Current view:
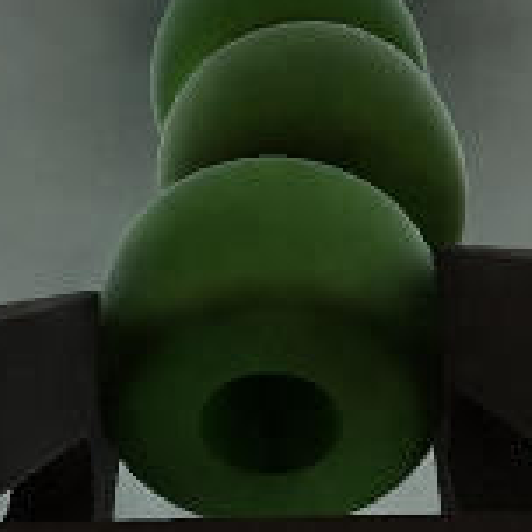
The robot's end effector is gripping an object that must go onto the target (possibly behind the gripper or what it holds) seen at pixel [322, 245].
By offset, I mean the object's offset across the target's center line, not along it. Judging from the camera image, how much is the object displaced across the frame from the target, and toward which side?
4.6 mm toward the left
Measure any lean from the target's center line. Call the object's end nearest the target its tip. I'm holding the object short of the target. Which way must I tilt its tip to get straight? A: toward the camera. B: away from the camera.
A
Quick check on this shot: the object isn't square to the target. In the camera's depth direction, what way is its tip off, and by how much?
Away from the camera, 2°
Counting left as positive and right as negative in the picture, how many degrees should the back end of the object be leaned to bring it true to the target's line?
-6°
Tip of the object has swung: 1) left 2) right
2
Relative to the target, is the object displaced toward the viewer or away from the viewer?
Toward the viewer
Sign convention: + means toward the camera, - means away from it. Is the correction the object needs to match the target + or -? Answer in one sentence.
The correction is -.
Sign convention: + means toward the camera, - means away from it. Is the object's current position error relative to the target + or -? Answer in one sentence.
The error is +.
